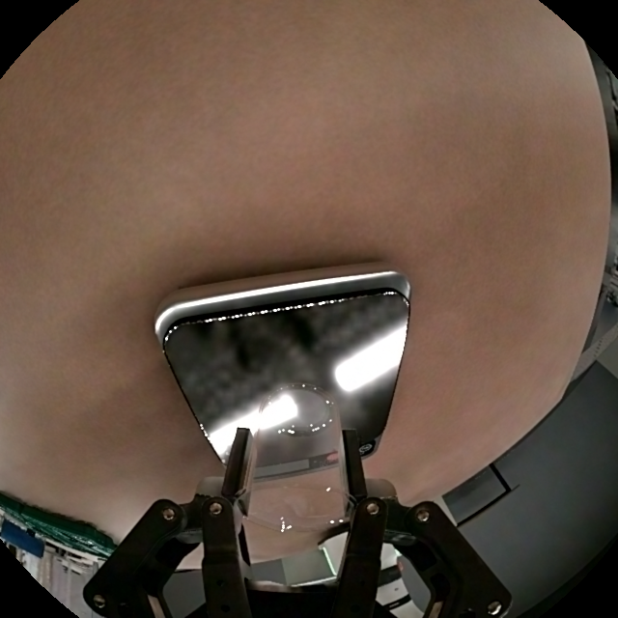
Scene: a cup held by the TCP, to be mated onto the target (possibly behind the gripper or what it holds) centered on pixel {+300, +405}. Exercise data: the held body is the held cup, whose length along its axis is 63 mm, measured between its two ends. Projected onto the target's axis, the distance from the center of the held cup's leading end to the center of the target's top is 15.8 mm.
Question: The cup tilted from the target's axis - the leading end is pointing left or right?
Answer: Right
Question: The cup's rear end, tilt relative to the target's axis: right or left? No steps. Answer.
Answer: Left
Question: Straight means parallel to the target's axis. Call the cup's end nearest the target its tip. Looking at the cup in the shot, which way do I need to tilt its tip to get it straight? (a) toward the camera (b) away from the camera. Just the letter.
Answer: a
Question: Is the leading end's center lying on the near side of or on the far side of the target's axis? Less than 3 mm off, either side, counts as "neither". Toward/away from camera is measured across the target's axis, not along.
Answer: Near side
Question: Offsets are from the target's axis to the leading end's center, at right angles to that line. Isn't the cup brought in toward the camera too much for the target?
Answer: Yes
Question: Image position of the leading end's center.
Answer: (299, 409)
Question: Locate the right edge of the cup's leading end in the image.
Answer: (336, 404)
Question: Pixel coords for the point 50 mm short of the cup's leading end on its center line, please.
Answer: (295, 487)
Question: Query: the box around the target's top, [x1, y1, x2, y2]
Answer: [152, 286, 415, 471]
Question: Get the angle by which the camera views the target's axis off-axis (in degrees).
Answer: 50°
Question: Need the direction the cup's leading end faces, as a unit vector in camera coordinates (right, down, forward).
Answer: [0.01, -0.40, 0.92]
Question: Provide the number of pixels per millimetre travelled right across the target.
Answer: 1.6
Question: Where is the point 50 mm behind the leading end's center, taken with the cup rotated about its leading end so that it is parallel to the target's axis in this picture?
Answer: (321, 489)
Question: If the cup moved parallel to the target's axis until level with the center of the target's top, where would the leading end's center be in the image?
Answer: (294, 389)
